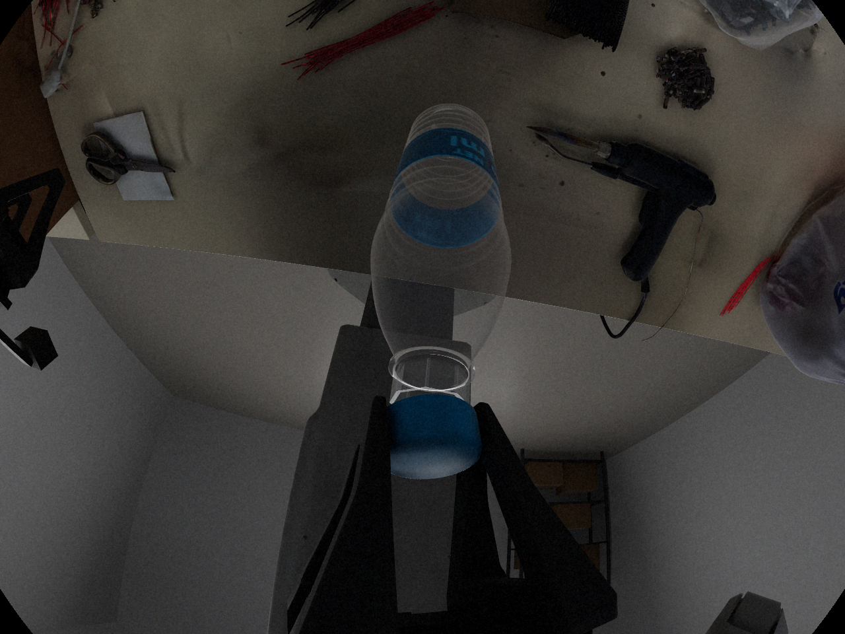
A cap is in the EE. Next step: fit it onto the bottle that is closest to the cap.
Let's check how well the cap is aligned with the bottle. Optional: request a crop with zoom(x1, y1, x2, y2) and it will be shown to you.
zoom(360, 340, 530, 510)
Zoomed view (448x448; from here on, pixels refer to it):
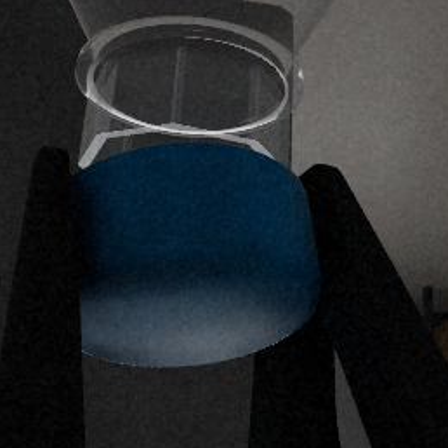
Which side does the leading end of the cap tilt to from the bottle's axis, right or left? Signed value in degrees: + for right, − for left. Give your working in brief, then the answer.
Leading end at x=176, y=217
10 mm back along its center line: x=183, y=287
If it were straight, that would be at x=169, y=293
The difference has a component of 12.9 px right
At about 8.41 px/mm, that's 12.9 / 8.41 = 1.5 mm
Its tail end leans asin(1.5 / 10) = 9° that way, so its leading end points left
Answer: -9
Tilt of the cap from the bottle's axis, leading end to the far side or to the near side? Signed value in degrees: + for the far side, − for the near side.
11
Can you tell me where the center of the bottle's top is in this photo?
x=182, y=170
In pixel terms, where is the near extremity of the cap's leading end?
x=178, y=139
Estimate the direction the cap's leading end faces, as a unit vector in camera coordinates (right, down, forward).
[-0.07, -0.65, 0.75]
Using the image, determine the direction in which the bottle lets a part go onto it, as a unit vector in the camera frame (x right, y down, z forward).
[0.09, -0.78, 0.61]
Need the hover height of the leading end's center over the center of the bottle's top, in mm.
6.8 mm
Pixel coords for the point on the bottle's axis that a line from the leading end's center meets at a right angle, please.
x=177, y=219
